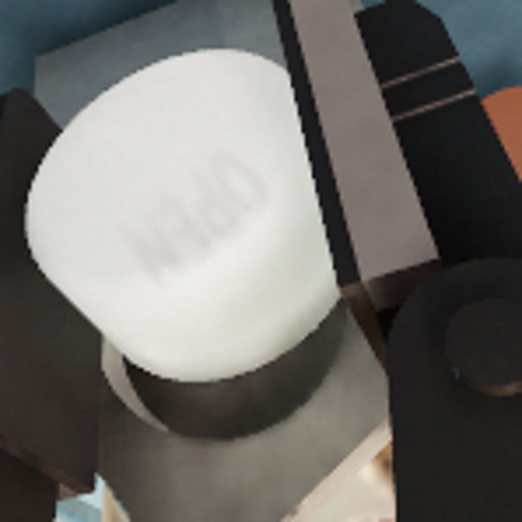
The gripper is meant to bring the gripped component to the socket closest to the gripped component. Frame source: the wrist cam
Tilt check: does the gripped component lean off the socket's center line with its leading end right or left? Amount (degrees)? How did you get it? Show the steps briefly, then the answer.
Leading end at (224, 249)
10 mm back along its center line: (185, 195)
If it were straight, that would be at (202, 218)
The difference has a component of 18.8 px left
At about 9.79 px/mm, that's 18.8 / 9.79 = 1.9 mm
Its tail end leans asin(1.9 / 10) = 11° that way, so its leading end points right
Answer: 11° right

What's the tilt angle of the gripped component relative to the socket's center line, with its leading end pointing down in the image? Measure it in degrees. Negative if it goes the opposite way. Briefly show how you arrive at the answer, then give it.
Leading end at (224, 249)
10 mm back along its center line: (185, 195)
If it were straight, that would be at (202, 218)
The difference has a component of 27.0 px up in the image
At about 9.39 px/mm, that's 27.0 / 9.39 = 2.9 mm
Its tail end leans asin(2.9 / 10) = 17° that way, so its leading end points down in the image
Answer: +17

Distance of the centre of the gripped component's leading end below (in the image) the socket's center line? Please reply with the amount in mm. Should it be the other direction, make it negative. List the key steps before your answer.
Leading end at (224, 249), socket at (215, 302)
Gap along the axis ≈ 10.9 mm
Pushed straight in, it lands at (244, 277)
Its miss has a component of 23.4 px up in the image
Scale that way ≈ 8.04 px/mm
Offset = 23.4 / 8.04 = 2.9 mm
Answer: -2.9

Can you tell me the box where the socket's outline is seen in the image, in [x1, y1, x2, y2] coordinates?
[93, 182, 347, 441]

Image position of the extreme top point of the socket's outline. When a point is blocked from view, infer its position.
(215, 183)

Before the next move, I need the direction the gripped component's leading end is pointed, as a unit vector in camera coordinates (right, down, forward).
[0.40, 0.64, 0.66]
